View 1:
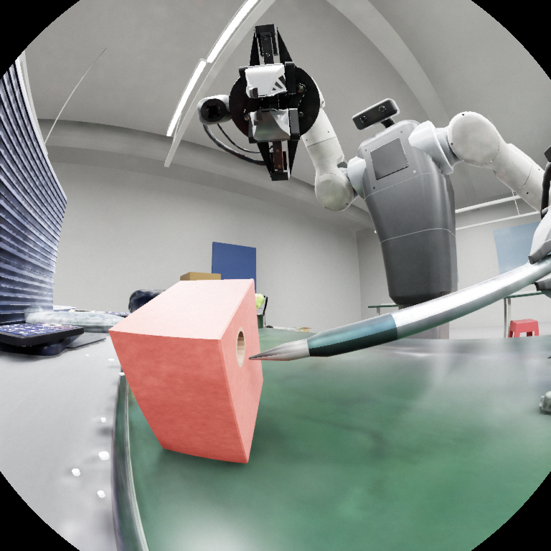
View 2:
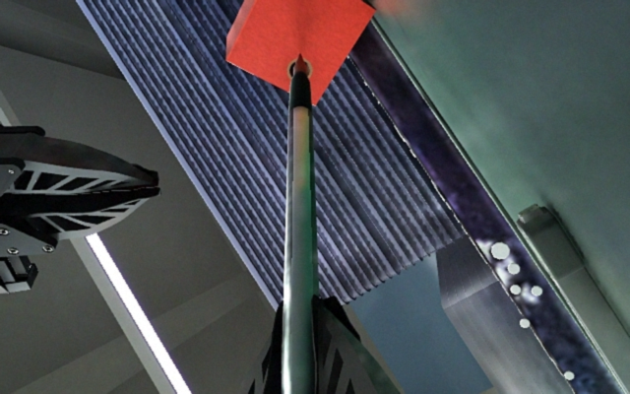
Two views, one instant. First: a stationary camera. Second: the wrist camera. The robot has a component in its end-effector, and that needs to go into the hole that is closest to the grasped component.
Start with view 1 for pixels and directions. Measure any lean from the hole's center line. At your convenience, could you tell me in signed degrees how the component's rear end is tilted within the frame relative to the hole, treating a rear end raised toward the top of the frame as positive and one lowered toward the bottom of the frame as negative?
+10°
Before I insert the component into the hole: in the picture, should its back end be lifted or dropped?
Dropped
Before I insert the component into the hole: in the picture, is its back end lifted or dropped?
Lifted
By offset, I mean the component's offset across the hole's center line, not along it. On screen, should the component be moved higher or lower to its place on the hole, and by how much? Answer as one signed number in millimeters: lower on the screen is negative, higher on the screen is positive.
+4 mm
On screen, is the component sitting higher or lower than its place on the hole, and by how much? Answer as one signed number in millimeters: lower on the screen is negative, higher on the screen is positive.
-4 mm
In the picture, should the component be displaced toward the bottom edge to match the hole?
No
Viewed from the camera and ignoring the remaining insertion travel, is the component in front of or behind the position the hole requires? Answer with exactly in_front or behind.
behind
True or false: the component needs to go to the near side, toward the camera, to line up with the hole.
True
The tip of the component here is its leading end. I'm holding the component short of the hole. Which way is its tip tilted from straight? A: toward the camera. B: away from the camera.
B
